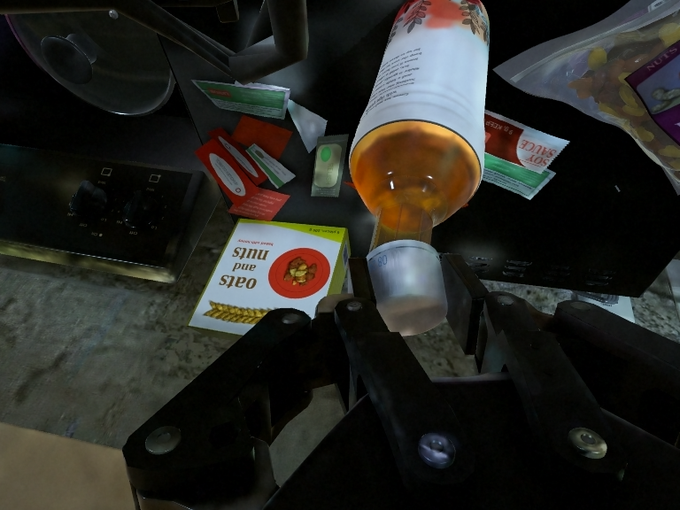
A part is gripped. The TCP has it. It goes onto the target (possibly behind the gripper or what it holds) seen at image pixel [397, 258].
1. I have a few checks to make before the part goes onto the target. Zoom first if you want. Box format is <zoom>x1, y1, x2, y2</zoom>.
<zoom>310, 160, 490, 340</zoom>
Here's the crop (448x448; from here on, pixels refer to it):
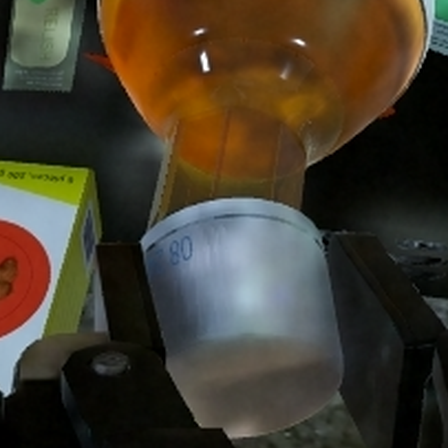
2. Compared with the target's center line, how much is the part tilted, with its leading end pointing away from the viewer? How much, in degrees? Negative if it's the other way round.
2
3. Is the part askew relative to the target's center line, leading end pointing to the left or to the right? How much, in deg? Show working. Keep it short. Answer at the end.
Leading end at (226, 261)
20 mm back along its center line: (240, 366)
If it were straight, that would be at (211, 366)
The difference has a component of 29.2 px to the right
At about 6.78 px/mm, that's 29.2 / 6.78 = 4.3 mm
Its tail end leans asin(4.3 / 20) = 12° that way, so its leading end points to the left
Answer: 12 deg left
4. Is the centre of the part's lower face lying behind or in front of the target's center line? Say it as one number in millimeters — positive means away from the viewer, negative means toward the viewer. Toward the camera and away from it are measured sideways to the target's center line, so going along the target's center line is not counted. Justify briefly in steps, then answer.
Leading end at (226, 261), target at (218, 245)
Gap along the axis ≈ 7.9 mm
Pushed straight on, it lands at (232, 223)
Its miss has a component of 23.9 px toward the viewer
Scale that way ≈ 3.71 px/mm
Offset = 23.9 / 3.71 = 6.4 mm
Answer: -6.4
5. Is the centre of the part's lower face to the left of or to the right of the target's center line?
right
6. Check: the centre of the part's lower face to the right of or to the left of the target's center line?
right
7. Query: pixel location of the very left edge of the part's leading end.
(130, 263)
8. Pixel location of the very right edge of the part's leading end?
(322, 259)
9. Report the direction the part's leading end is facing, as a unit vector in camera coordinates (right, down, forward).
[-0.02, -0.77, 0.64]
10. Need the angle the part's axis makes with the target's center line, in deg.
13
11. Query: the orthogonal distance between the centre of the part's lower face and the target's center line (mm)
6.7
